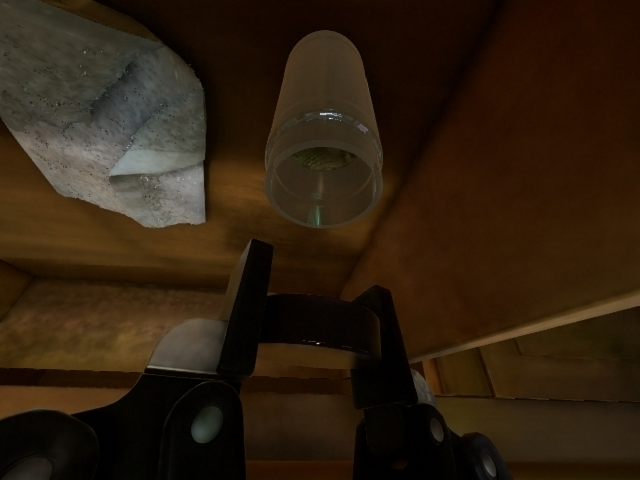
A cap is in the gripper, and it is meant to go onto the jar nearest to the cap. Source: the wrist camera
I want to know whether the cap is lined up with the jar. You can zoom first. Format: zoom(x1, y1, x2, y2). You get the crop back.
zoom(190, 60, 540, 410)
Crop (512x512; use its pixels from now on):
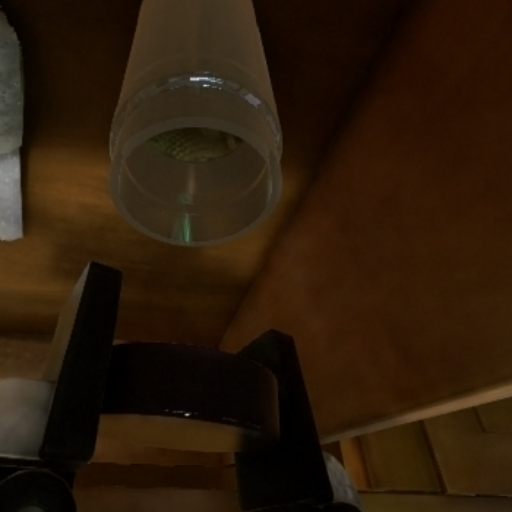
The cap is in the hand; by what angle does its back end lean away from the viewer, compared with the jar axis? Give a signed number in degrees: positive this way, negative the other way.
0
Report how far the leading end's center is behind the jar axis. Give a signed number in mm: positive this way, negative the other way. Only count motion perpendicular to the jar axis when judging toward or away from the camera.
25.3
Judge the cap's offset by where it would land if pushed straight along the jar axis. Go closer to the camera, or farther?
Closer.
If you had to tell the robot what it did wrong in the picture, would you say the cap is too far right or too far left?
I'd say it's too far left.
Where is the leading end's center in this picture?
[178, 378]
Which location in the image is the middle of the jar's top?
[194, 195]
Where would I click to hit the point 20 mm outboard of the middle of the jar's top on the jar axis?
[193, 269]
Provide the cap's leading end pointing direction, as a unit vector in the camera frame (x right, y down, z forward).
[0.08, -0.82, 0.57]
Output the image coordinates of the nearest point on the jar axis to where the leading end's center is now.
[191, 335]
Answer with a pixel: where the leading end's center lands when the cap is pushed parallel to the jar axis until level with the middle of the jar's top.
[183, 260]
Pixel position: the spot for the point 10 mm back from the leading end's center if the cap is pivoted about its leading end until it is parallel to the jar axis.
[176, 426]
